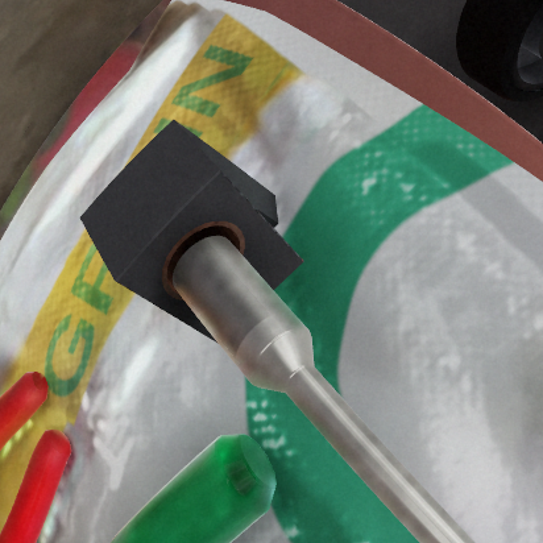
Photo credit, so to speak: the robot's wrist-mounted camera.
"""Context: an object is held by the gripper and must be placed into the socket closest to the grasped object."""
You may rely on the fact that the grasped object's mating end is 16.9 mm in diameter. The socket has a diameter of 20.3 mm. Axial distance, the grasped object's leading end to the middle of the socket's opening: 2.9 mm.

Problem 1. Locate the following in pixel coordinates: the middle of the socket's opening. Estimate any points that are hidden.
(204, 261)

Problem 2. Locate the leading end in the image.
(201, 263)

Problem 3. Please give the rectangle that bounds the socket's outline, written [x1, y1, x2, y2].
[166, 225, 240, 296]

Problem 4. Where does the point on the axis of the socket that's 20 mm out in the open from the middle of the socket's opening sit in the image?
(238, 306)

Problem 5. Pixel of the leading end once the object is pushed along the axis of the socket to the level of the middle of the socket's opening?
(197, 258)

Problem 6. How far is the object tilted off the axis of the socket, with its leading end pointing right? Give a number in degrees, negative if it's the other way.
-1

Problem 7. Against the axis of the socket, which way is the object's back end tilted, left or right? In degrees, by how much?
right, 1°

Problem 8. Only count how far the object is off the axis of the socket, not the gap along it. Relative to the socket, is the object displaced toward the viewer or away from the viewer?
Toward the viewer

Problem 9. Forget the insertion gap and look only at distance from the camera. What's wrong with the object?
Too close to the camera.

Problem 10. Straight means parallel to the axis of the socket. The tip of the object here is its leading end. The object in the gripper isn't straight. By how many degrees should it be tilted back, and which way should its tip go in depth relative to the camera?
6°, tip away from the camera

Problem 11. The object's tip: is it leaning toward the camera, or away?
toward
